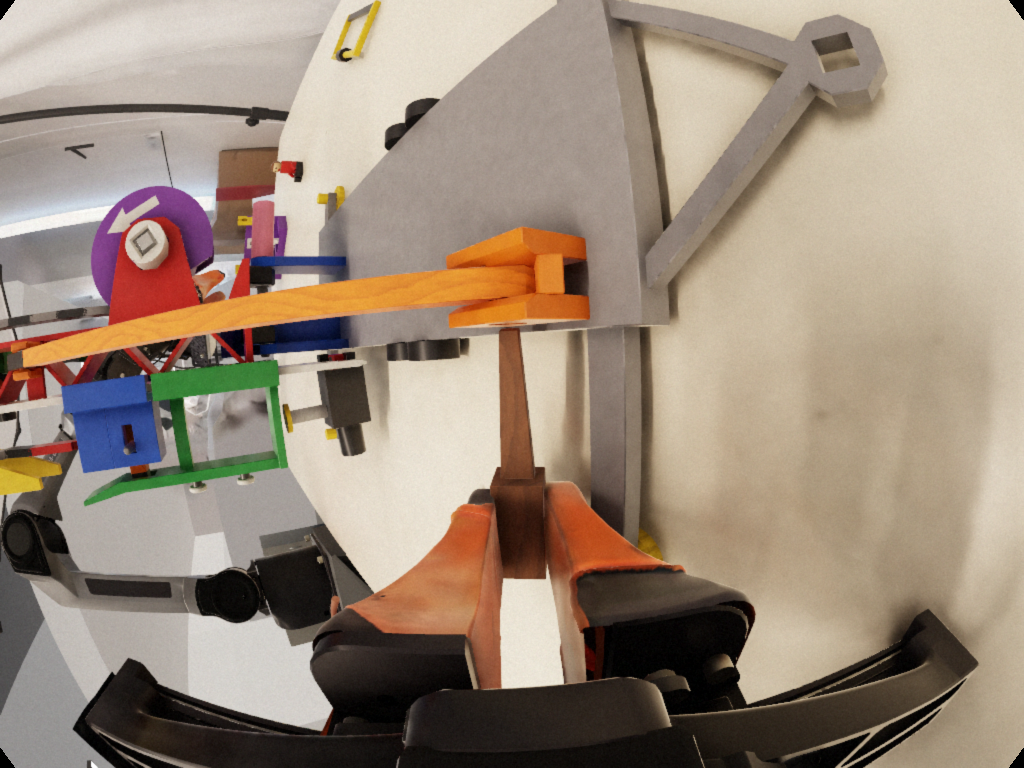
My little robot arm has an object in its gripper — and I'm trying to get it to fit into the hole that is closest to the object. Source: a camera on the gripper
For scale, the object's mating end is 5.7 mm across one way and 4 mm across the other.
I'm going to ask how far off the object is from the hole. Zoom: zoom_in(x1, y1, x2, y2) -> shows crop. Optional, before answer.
zoom_in(420, 260, 600, 440)
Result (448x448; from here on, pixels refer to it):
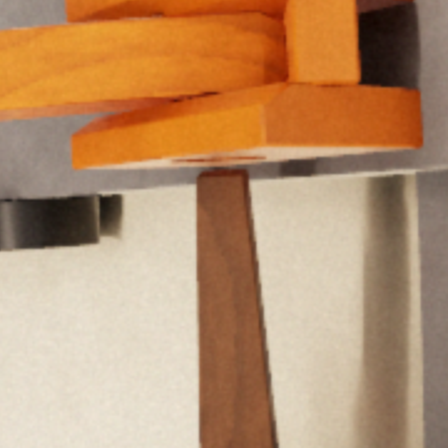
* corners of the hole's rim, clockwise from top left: [172, 160], [261, 154], [260, 156], [175, 162]
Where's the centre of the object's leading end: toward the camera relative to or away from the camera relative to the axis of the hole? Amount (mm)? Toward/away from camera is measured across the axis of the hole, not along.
Unclear from this view: probably between 6 mm toward and 18 mm away. I'd look again from closer, or from another side.
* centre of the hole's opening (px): [217, 158]
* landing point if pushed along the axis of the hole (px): [221, 156]
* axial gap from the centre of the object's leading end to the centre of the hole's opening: 2 mm
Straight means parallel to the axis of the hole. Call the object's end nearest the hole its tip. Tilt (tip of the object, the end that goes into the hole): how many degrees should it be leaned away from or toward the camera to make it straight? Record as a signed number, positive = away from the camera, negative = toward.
9°
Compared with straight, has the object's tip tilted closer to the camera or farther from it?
Closer to the camera.
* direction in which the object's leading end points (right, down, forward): [-0.06, -0.97, -0.25]
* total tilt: 9°
